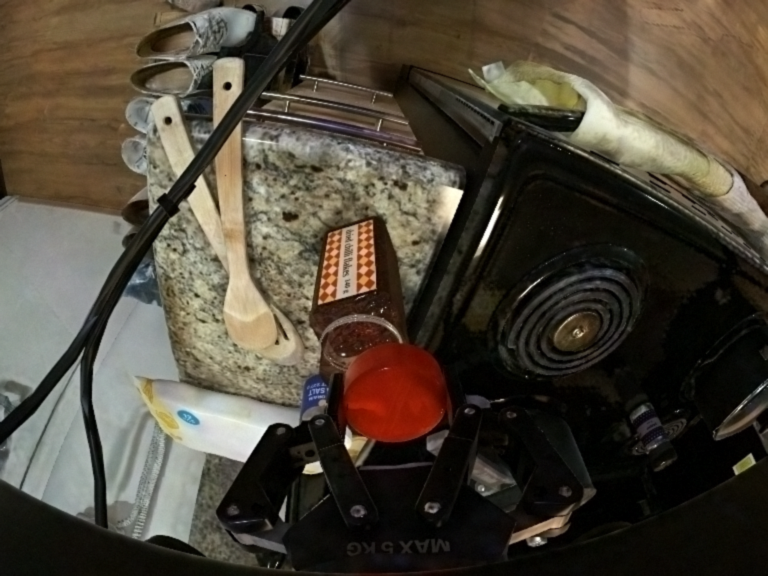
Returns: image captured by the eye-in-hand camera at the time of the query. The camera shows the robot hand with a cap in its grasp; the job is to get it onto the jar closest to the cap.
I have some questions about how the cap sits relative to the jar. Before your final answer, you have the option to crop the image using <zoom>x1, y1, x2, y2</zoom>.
<zoom>250, 190, 540, 480</zoom>
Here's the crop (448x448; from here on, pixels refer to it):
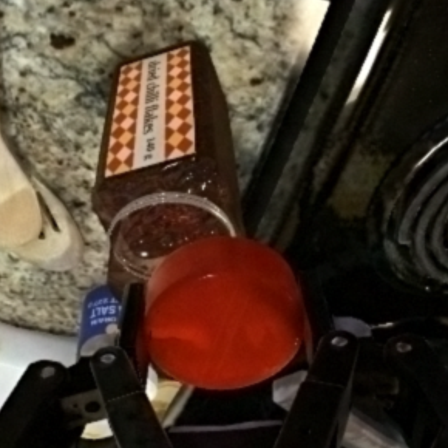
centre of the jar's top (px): (171, 283)
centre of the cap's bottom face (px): (221, 299)
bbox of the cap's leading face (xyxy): [146, 235, 296, 353]
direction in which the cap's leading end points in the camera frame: [-0.02, -0.37, 0.93]
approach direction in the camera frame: [-0.05, -0.62, 0.79]
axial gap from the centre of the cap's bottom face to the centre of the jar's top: 12 mm
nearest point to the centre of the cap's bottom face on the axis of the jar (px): (171, 307)

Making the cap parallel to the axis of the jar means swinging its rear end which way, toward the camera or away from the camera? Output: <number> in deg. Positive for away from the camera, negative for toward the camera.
16.2

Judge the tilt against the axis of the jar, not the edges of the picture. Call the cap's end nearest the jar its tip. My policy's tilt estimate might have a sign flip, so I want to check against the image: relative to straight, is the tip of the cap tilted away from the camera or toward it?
The tip is tilted away from the camera.

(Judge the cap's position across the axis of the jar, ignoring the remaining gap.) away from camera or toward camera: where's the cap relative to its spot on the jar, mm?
toward camera, 4 mm

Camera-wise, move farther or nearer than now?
Farther

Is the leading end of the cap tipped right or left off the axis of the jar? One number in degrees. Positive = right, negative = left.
1.4

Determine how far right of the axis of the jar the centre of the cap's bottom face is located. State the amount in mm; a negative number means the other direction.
19

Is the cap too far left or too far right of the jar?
right
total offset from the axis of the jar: 20 mm
